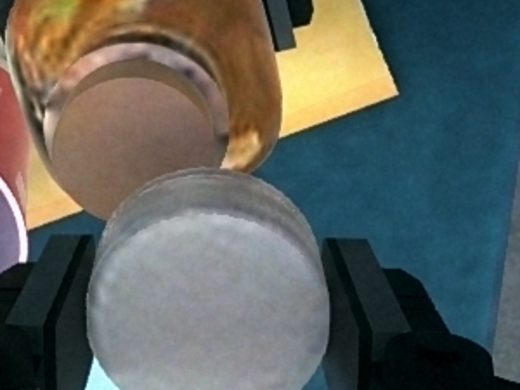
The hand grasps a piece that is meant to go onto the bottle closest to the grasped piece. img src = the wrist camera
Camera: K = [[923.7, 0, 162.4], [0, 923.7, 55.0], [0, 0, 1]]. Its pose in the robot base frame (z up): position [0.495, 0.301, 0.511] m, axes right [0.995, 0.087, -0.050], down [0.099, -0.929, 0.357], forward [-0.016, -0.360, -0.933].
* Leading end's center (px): (207, 269)
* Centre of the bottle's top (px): (133, 154)
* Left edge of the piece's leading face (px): (96, 258)
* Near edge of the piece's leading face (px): (218, 166)
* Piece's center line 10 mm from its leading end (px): (207, 300)
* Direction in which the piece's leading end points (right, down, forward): [0.05, -0.29, 0.96]
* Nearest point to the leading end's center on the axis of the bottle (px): (121, 220)
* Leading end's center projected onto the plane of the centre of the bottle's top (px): (208, 198)
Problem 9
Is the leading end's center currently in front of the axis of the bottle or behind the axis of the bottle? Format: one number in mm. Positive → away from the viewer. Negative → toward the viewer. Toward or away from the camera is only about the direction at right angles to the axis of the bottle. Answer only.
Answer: 8.2
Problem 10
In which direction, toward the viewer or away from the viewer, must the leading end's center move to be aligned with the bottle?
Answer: Toward
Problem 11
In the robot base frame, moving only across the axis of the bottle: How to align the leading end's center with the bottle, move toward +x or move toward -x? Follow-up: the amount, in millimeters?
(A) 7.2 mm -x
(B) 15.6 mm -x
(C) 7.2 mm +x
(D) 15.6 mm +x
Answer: B
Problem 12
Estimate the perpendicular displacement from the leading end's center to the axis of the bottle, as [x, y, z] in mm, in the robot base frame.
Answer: [-15.6, 8.0, 0.0]
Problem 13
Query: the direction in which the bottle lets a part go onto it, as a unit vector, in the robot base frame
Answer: [0.00, 0.00, -1.00]
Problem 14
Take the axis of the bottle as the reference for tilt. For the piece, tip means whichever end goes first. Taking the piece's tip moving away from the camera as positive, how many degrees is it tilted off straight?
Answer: 4°
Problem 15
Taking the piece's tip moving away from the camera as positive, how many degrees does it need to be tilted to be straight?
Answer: -4°
